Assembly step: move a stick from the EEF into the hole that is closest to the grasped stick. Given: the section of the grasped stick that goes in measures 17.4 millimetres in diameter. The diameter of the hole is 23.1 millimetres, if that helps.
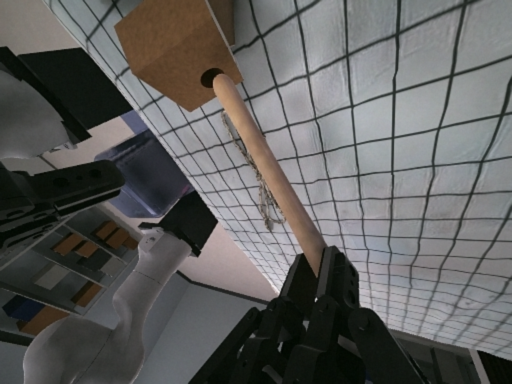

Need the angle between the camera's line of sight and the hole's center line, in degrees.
52 degrees

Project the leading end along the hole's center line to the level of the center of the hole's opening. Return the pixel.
[213, 64]

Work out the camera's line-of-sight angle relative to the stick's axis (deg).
50 degrees

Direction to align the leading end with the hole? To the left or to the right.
Left

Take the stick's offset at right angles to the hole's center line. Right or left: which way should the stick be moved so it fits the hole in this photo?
left

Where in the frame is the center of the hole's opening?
[212, 78]

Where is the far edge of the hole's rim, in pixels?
[216, 86]

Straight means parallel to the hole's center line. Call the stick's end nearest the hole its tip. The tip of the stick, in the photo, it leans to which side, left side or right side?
left

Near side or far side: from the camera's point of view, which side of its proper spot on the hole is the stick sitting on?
Near side

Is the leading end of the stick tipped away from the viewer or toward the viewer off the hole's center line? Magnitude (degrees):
Away, 4 degrees

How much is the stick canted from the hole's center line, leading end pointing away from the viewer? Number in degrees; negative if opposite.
4

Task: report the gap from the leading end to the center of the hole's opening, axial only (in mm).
15 mm

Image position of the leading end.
[219, 80]

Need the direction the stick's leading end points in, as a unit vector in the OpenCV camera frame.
[-0.47, -0.87, 0.12]

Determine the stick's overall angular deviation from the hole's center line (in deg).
7 degrees
